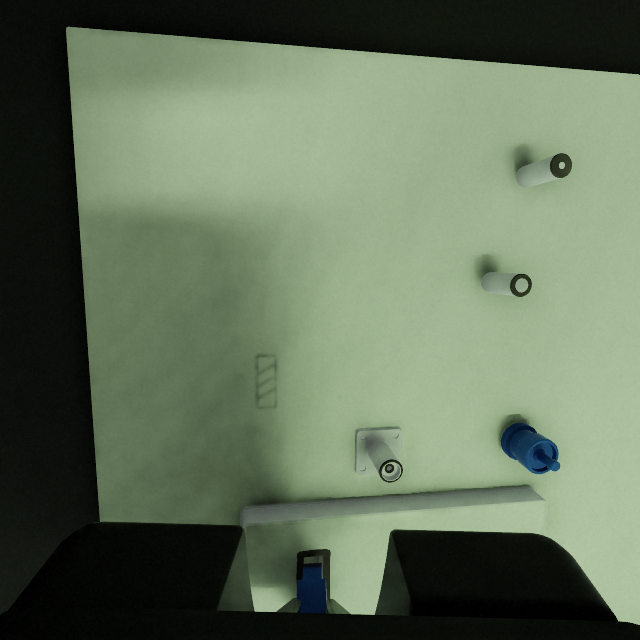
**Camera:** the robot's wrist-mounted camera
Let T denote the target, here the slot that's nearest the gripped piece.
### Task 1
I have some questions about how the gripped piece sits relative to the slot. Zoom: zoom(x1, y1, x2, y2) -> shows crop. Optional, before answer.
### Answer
zoom(260, 520, 360, 620)
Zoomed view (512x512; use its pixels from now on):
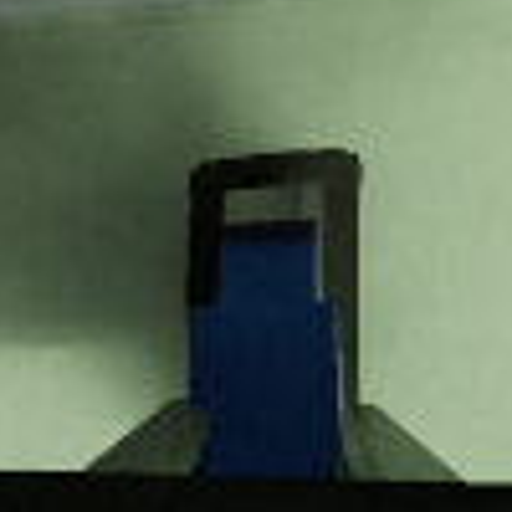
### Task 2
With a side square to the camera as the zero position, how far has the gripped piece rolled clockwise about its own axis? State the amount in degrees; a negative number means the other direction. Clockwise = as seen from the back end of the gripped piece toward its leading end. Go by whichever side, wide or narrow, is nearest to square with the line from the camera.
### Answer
-6
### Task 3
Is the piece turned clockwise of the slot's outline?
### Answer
No.
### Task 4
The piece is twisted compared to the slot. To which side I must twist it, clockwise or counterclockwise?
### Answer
Clockwise
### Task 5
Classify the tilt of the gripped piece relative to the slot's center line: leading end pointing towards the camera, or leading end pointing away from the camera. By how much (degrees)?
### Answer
Away, 3°
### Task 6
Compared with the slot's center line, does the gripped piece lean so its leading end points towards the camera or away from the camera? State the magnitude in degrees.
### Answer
Away, 3°
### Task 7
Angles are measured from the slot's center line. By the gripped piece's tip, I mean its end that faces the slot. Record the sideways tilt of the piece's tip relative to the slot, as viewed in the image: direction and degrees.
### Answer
Right, 9°
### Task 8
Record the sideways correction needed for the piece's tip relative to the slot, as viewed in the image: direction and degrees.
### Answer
Left, 9°
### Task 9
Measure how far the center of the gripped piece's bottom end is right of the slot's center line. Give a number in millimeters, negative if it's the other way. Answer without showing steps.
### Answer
-0.1
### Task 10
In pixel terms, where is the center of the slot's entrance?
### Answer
[273, 309]
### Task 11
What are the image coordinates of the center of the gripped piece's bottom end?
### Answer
[278, 342]
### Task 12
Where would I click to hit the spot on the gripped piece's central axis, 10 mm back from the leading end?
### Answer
[274, 456]
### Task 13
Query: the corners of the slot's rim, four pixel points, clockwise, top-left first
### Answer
[222, 190], [327, 181], [323, 425], [220, 436]
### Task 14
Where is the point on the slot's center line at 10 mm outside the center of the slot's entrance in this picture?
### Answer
[292, 421]
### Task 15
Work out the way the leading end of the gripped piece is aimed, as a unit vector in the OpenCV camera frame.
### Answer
[0.01, -0.12, 0.99]
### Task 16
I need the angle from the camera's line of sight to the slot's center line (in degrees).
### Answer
41°
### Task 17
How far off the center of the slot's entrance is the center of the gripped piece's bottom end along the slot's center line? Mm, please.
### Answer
3.2 mm
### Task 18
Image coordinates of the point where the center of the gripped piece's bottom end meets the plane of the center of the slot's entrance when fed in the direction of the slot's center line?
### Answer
[272, 308]
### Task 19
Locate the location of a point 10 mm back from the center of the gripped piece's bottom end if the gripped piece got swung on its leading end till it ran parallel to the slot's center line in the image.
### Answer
[297, 458]
